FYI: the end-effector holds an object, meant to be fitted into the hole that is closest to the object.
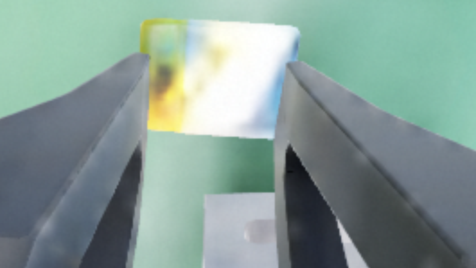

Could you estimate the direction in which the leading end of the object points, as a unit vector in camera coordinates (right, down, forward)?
[-0.03, 0.75, 0.66]

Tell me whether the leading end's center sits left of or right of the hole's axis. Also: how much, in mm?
Left, 15.9 mm

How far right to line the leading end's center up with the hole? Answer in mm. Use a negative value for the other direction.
15.9

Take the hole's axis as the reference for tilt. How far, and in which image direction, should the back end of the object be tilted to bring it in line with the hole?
10° to the left

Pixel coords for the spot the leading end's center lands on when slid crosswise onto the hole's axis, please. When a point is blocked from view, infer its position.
[308, 131]

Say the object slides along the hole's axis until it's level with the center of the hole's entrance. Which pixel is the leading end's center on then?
[228, 228]

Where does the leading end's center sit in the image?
[210, 131]

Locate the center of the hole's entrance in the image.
[309, 230]

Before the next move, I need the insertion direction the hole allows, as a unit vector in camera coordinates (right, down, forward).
[0.15, 0.60, 0.78]

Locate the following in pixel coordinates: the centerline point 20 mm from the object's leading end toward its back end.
[219, 34]

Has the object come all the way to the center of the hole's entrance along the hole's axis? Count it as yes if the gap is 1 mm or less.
No

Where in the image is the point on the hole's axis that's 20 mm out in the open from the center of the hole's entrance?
[308, 176]

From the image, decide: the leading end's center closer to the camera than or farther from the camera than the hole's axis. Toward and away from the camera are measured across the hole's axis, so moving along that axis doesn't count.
Farther

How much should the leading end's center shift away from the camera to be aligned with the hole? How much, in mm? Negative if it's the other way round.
-1.8

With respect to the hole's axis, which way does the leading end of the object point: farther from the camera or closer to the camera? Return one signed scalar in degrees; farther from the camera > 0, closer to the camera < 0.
-11

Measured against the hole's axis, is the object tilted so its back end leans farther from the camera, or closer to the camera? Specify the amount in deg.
Farther, 11°
